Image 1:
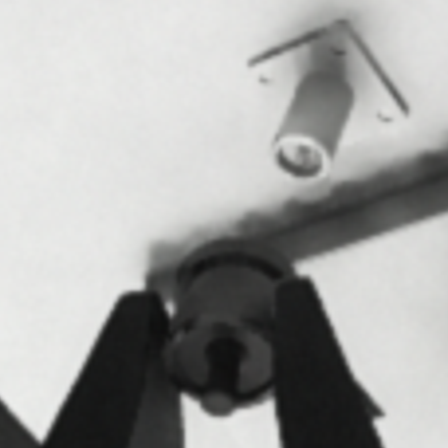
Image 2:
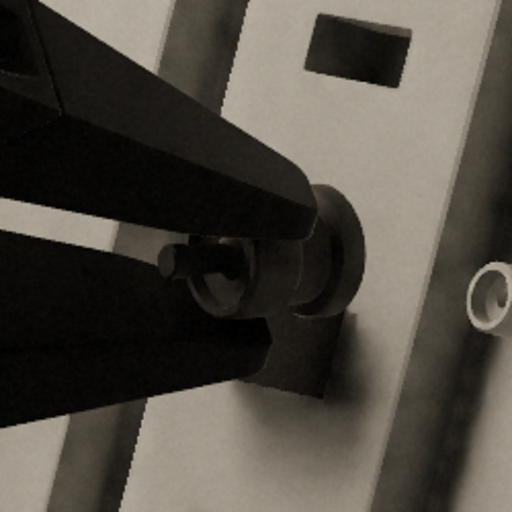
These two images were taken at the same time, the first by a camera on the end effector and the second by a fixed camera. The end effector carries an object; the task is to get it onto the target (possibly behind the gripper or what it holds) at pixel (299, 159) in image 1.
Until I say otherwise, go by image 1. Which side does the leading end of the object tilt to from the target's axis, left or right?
left

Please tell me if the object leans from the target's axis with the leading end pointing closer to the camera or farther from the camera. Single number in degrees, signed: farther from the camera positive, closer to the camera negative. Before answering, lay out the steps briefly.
If it were straight, the object would be seen about 47° from end-on
It's seen about 35° from end-on
Its rear end leans 47 - 35 = 12° closer to the camera, so its leading end points farther from the camera
Final answer: 12
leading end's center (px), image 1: (239,287)
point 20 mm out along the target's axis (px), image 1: (258,259)
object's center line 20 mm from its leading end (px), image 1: (220,393)
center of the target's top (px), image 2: (489,296)
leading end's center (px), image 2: (325,250)
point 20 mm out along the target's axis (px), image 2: (358,263)
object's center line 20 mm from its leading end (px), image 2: (182,260)
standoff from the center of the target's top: 25.6 mm
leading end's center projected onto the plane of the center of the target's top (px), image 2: (493,292)
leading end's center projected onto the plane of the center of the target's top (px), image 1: (293,157)
